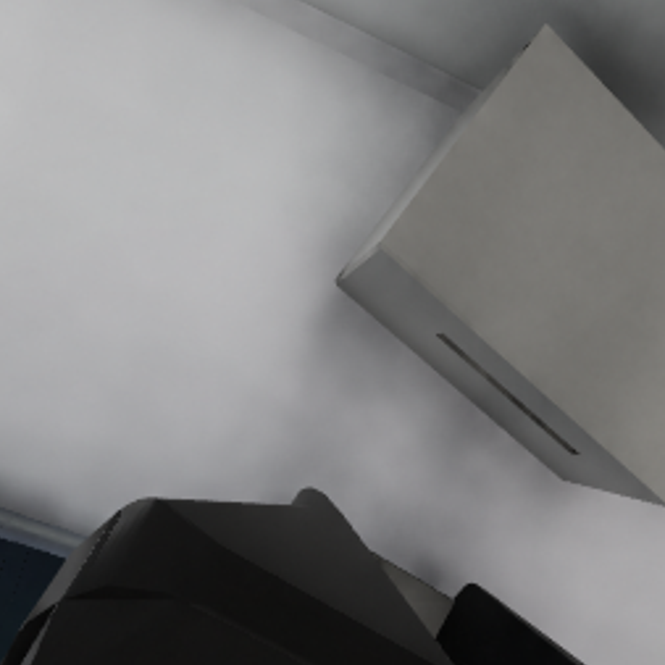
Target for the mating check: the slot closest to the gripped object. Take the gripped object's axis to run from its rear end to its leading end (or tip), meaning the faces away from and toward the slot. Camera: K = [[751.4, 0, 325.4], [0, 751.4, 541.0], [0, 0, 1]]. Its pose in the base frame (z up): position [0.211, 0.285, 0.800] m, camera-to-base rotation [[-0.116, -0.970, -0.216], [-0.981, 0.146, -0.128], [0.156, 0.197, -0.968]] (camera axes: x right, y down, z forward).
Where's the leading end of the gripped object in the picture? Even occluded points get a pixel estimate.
(380, 556)

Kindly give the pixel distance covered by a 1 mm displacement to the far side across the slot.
1.6

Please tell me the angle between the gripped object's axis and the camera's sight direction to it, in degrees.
84.8°

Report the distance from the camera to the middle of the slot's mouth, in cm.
11.9 cm

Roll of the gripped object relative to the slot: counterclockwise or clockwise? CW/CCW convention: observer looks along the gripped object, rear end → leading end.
counterclockwise

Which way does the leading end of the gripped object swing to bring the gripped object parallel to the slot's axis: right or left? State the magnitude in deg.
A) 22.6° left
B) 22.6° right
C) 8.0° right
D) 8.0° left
C

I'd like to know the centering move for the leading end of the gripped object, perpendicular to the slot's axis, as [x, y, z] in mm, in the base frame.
[0.4, 0.4, 2.5]

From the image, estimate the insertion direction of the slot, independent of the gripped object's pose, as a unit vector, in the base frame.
[0.71, -0.71, 0.00]

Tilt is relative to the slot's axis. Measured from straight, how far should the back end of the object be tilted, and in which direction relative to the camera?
7.1°, away from the camera

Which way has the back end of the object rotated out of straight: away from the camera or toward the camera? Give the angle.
Toward the camera, 7.1°

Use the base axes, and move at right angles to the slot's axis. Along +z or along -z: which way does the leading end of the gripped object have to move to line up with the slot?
+z

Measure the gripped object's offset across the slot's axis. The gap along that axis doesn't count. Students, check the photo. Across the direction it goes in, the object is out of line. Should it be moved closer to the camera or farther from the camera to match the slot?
Closer

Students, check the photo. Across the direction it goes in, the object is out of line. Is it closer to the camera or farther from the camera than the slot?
Farther

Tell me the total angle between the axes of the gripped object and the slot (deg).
10.7°
